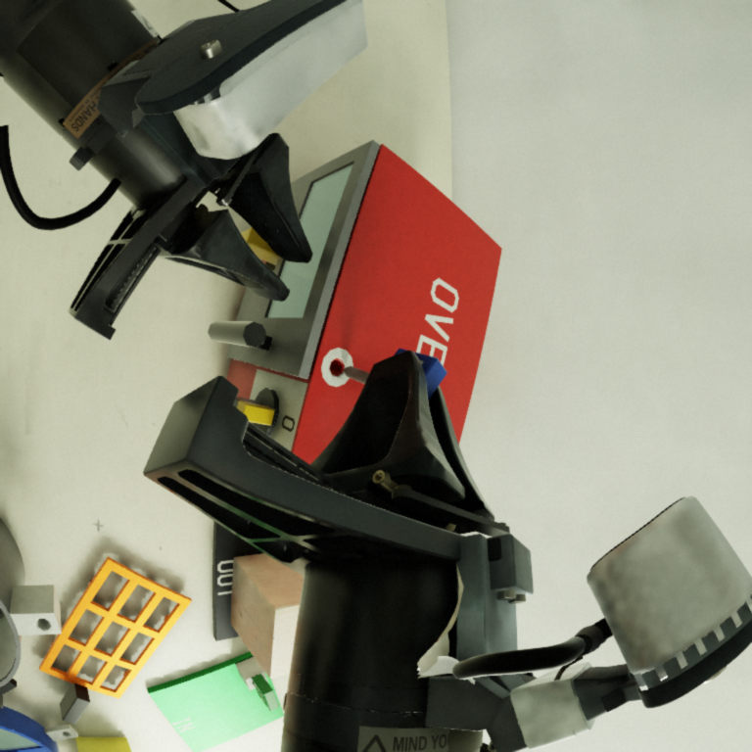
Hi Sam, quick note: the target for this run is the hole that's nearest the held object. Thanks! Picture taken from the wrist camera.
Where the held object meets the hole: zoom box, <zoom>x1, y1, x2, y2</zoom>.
<zoom>300, 320, 400, 420</zoom>
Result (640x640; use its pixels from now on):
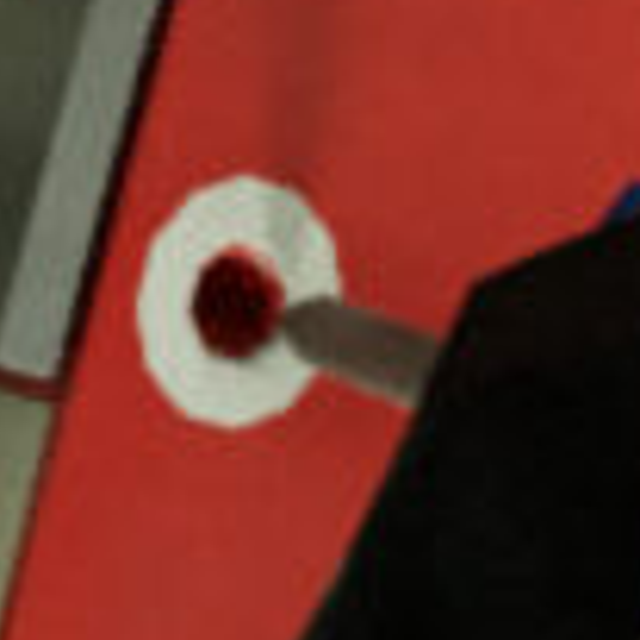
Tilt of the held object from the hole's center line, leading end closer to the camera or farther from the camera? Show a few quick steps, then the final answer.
If it were straight, the held object would be seen about 37° from end-on
It's seen about 35° from end-on
Its rear end leans 37 - 35 = 2° closer to the camera, so its leading end points farther from the camera
=> farther
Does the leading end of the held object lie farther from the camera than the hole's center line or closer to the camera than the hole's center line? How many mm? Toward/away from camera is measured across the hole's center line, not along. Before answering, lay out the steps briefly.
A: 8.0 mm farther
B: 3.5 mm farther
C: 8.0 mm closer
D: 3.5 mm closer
Leading end at (287, 318), hole at (241, 302)
Gap along the axis ≈ 1.8 mm
Pushed straight in, it lands at (274, 315)
Its miss has a component of 34.3 px farther from the camera
Scale that way ≈ 9.7 px/mm
Offset = 34.3 / 9.7 = 3.5 mm
=> B
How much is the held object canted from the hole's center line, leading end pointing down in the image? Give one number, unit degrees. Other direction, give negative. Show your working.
Leading end at (287, 318)
10 mm back along its center line: (354, 344)
If it were straight, that would be at (362, 333)
The difference has a component of 12.9 px down in the image
At about 12.76 px/mm, that's 12.9 / 12.76 = 1.0 mm
Its rear end leans asin(1.0 / 10) = 6° that way, so its leading end points up in the image
=> -6
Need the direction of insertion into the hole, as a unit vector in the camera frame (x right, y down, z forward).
[-0.66, -0.13, 0.74]
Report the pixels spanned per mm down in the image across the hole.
12.3
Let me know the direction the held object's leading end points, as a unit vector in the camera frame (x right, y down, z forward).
[-0.60, -0.22, 0.77]
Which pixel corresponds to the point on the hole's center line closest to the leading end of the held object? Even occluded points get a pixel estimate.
(254, 305)
